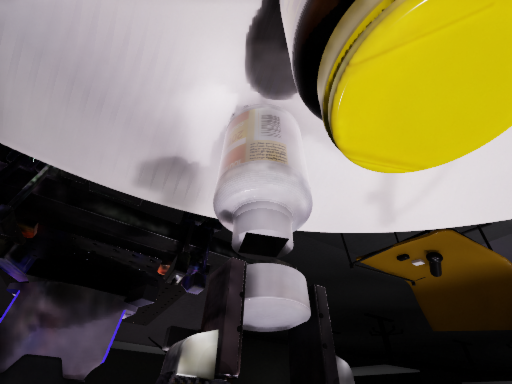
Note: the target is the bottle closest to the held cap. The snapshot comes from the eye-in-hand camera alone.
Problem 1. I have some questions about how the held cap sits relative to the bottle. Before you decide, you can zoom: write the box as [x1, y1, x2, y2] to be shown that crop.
[190, 180, 340, 330]
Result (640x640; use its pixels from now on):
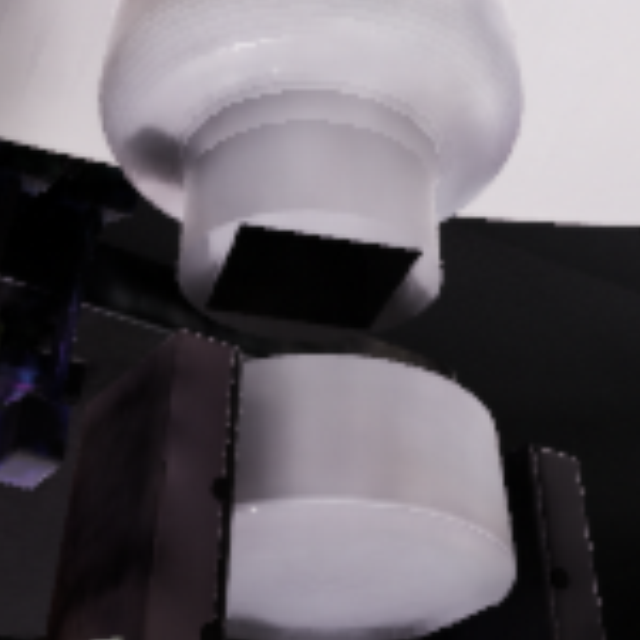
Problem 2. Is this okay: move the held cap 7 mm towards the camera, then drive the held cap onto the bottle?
No. Tilt the held cap's tail end 5° away from the camera, pivoting on its leading end. Then make that move, and guide it straight on.
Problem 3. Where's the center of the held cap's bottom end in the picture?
(317, 446)
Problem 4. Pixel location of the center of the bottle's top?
(308, 282)
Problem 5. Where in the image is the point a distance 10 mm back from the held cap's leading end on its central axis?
(319, 539)
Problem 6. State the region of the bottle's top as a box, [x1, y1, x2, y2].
[178, 211, 440, 340]
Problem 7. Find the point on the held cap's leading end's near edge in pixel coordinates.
(318, 354)
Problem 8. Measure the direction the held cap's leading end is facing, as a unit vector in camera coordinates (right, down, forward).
[0.01, -0.68, 0.73]
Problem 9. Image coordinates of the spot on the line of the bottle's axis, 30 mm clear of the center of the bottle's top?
(307, 560)
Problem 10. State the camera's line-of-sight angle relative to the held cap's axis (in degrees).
64°
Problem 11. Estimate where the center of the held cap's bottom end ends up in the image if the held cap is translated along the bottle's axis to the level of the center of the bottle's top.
(317, 310)
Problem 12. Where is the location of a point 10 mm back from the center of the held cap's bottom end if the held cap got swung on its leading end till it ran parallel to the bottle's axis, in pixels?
(318, 543)
